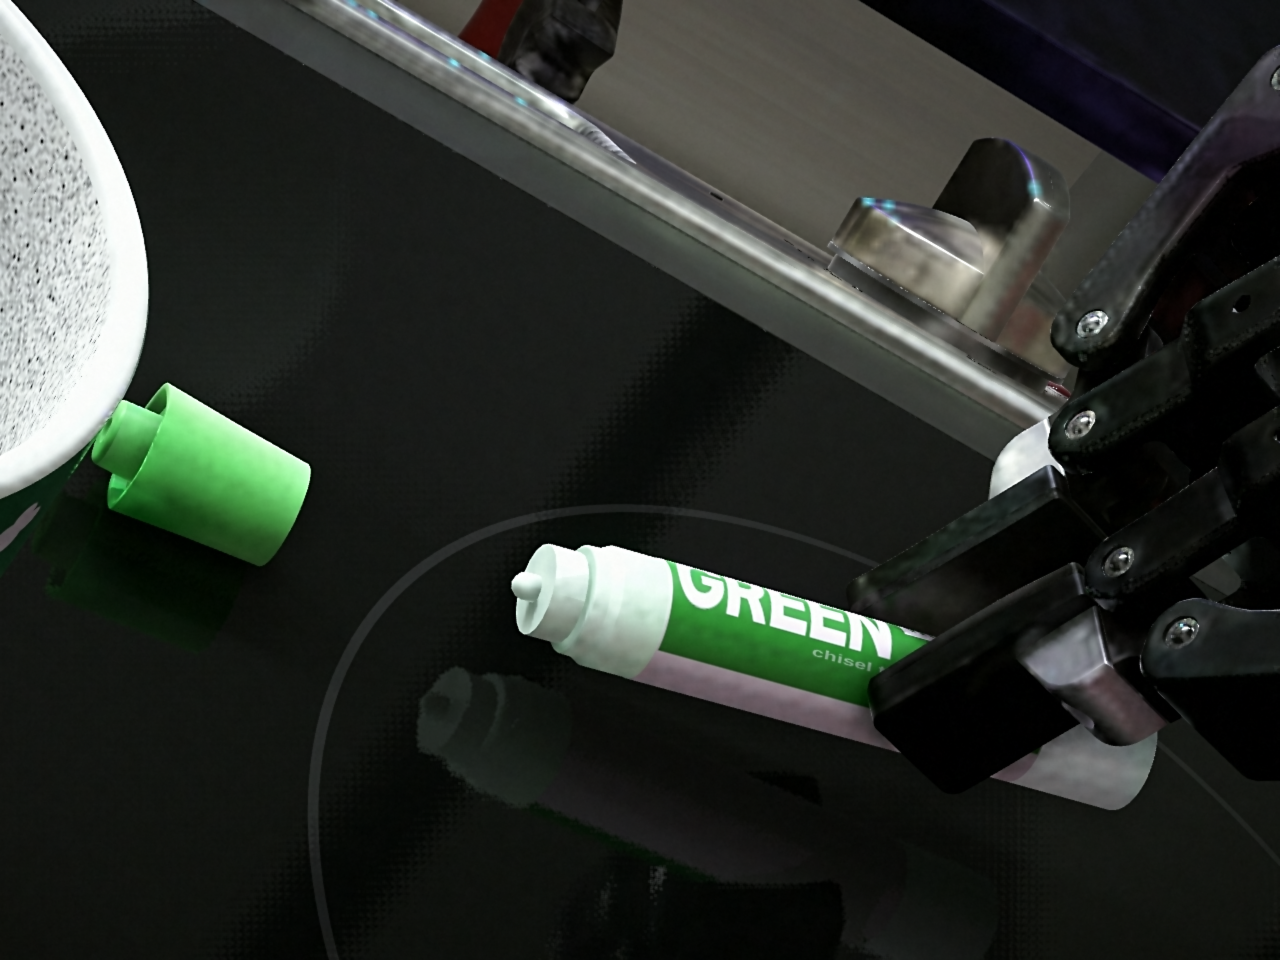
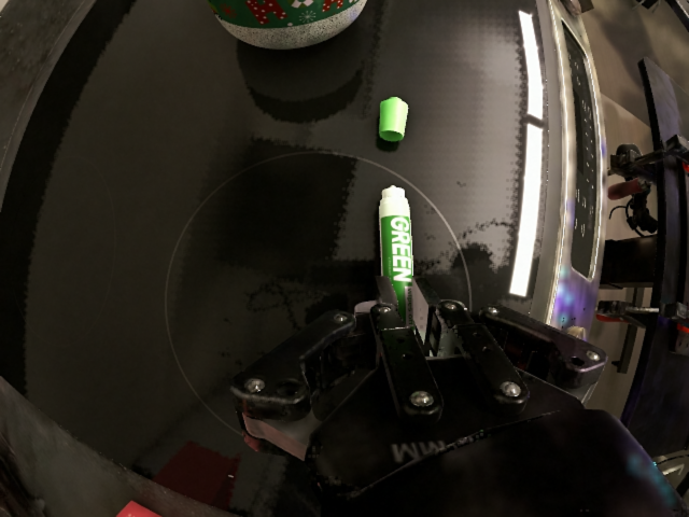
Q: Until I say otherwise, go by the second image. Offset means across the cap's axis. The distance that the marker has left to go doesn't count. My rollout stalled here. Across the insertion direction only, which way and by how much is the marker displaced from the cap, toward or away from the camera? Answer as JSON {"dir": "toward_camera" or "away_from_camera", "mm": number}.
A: {"dir": "toward_camera", "mm": 3.4}
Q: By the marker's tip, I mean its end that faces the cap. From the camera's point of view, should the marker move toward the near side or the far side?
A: Toward the far side.
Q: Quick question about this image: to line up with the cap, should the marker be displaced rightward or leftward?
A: It should be displaced leftward.
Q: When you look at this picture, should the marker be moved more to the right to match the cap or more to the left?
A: left
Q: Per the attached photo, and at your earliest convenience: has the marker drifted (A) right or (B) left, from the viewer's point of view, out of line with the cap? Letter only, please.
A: A
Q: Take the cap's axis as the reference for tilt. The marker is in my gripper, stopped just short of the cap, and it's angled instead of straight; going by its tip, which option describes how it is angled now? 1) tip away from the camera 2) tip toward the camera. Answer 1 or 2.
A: 1
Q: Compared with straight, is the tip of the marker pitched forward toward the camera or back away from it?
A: The tip is pitched back away from the camera.
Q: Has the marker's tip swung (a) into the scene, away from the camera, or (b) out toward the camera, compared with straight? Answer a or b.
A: a
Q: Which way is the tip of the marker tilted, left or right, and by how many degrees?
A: Left, 10 degrees
